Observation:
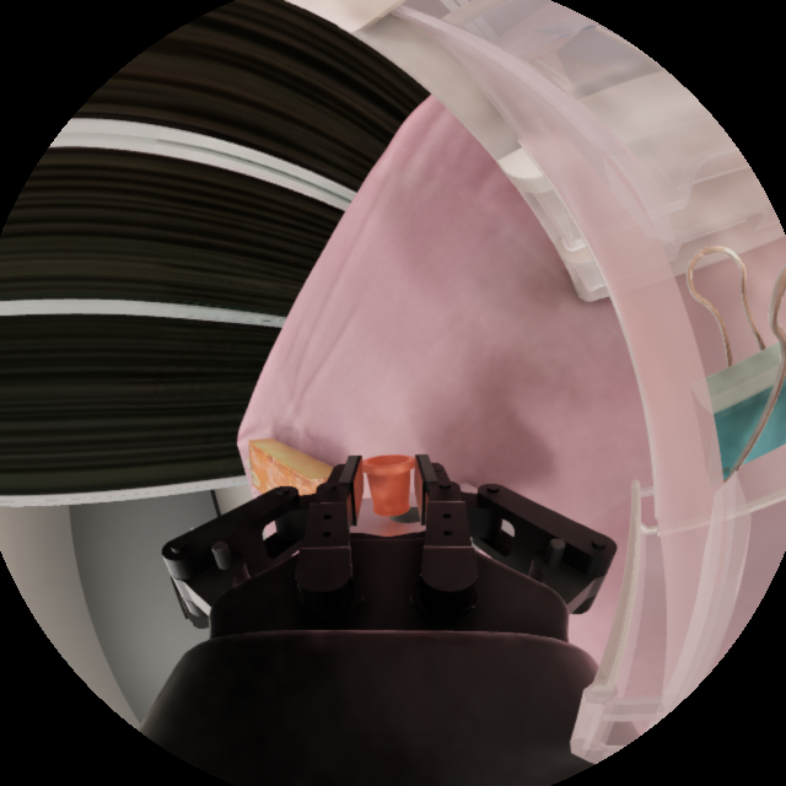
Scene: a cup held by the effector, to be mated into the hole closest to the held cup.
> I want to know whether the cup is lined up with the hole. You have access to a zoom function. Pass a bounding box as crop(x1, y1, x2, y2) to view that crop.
crop(310, 420, 460, 570)
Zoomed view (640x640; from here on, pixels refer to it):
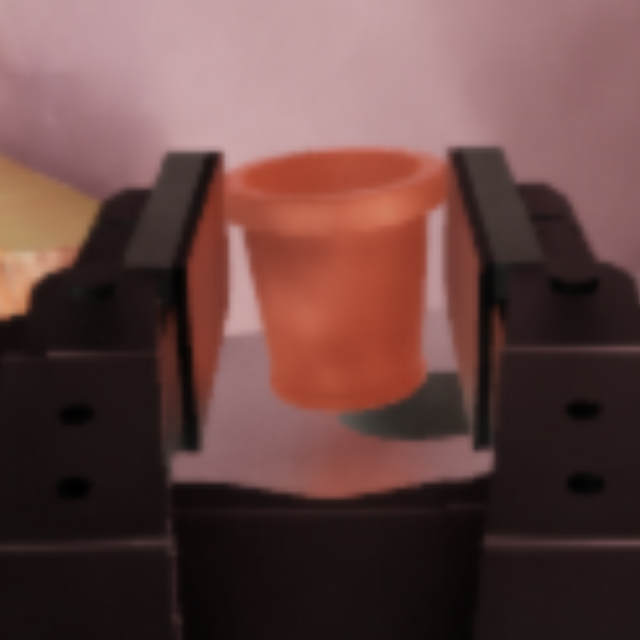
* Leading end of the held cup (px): (348, 381)
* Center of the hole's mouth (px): (432, 403)
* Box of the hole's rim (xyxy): [336, 370, 529, 440]
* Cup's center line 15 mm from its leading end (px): (339, 277)
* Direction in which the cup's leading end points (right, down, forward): [0.07, 1.00, 0.00]
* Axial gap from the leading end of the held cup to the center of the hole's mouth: 6.3 mm
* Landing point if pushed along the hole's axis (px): (352, 424)

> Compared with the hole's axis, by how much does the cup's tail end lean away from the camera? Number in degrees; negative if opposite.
-3

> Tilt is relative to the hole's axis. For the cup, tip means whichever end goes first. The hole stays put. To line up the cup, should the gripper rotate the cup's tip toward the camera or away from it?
Rotate the tip 3° toward the camera.

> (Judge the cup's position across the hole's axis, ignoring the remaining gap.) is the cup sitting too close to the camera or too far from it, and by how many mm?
too close to the camera, 5.2 mm

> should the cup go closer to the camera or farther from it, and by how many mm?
farther from the camera, 5.2 mm
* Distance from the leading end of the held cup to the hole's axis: 12.4 mm
